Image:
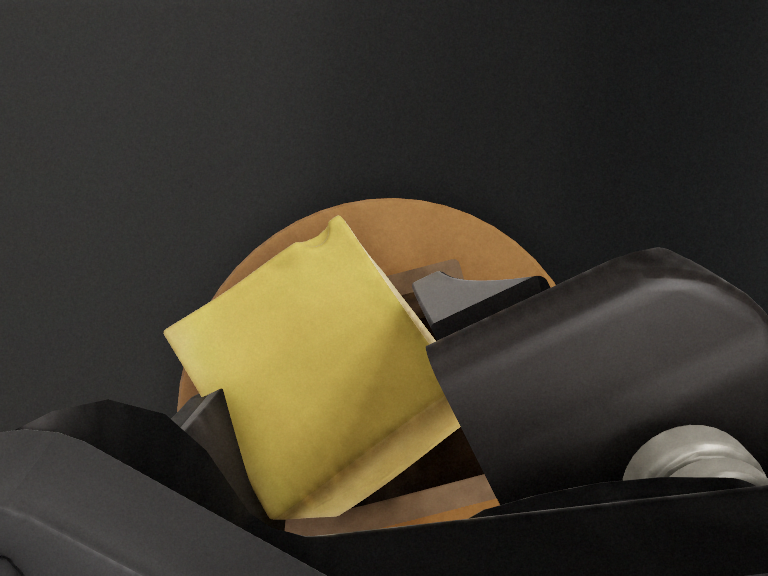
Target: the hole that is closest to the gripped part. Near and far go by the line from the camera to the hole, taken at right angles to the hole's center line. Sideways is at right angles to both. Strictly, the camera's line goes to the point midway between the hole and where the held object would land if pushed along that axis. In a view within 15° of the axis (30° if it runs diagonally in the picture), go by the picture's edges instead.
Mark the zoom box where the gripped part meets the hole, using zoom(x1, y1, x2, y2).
zoom(190, 116, 650, 576)
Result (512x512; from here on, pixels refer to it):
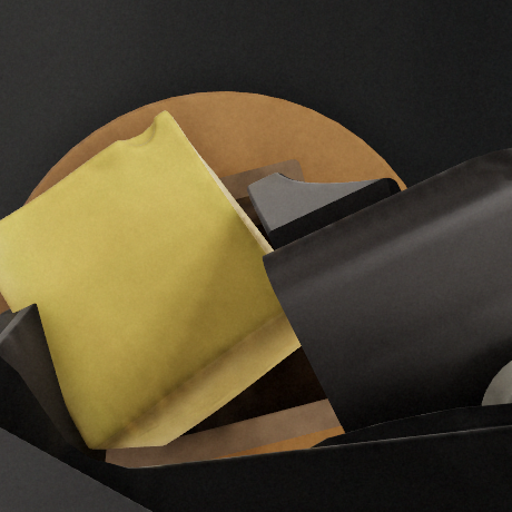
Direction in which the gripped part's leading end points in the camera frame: [0.22, 0.25, 0.94]
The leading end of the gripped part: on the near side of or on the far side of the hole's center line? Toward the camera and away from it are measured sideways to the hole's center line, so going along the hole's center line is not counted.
Far side
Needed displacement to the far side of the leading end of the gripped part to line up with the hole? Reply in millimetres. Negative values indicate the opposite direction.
-2.7
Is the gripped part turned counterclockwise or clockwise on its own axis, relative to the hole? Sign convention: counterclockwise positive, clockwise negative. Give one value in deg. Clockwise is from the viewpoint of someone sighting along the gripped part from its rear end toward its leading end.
22
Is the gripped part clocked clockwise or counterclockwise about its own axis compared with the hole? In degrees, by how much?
Counterclockwise, 22°
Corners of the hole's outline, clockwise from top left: [84, 238], [280, 183], [335, 399], [122, 450]
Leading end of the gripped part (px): [189, 304]
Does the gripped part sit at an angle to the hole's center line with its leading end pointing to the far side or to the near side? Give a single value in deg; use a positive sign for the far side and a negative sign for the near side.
0
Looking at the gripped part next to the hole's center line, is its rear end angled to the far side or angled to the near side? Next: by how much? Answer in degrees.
0°
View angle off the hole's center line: 16°
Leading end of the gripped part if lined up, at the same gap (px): [202, 314]
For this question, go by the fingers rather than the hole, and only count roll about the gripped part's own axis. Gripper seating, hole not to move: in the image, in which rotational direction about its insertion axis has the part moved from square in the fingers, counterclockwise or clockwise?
Counterclockwise
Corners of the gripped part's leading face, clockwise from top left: [59, 282], [213, 168], [330, 328], [164, 449]
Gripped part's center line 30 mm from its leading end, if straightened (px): [135, 276]
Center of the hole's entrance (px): [203, 314]
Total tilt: 0°
